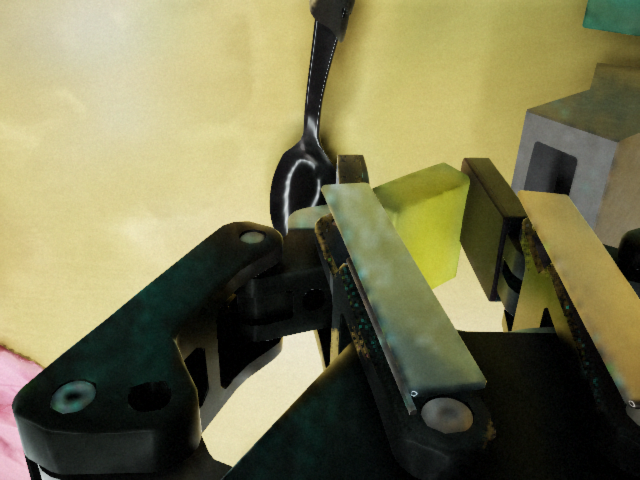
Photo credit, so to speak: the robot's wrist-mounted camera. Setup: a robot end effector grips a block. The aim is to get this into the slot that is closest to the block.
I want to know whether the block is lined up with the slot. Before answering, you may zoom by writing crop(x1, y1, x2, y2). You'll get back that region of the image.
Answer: crop(340, 0, 630, 290)
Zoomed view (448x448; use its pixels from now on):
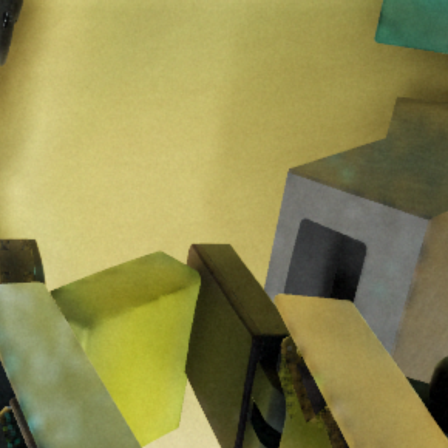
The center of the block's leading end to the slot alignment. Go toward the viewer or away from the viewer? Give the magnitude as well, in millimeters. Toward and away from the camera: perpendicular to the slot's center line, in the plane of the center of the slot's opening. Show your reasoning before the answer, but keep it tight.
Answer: Leading end at [171, 339], slot at [312, 315]
Gap along the axis ≈ 27.9 mm
Pushed straight in, it lands at [267, 298]
Its miss has a component of 33.0 px away from the viewer
Scale that way ≈ 4.32 px/mm
Offset = 33.0 / 4.32 = 7.6 mm
Answer: 7.6 mm toward
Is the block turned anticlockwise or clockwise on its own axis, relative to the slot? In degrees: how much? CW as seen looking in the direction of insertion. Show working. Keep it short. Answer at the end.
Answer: Across its leading end, its midline runs from [147, 325] to [196, 354]
Matched to the slot, that would run from [146, 326] to [196, 353]
So it's rolled about 2° clockwise
Answer: 2 degrees clockwise
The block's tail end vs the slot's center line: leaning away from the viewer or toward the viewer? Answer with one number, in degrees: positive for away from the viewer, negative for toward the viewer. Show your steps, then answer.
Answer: If it were straight, the block would be seen about 46° from end-on
It's seen about 47° from end-on
Its tail end leans 47 - 46 = 1° away from the viewer, so its leading end points toward the viewer
Answer: 1
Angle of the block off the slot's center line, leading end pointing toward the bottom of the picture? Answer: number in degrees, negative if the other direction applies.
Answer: -2
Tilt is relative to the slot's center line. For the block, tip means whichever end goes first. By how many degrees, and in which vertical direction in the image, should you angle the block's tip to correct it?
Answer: 2° down
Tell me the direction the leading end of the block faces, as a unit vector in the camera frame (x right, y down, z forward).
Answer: [0.78, -0.34, 0.52]
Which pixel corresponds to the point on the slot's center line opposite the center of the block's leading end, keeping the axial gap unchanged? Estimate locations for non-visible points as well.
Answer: [216, 360]
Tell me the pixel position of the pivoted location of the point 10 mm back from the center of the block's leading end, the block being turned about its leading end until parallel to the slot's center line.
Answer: [132, 356]
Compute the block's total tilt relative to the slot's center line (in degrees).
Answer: 2
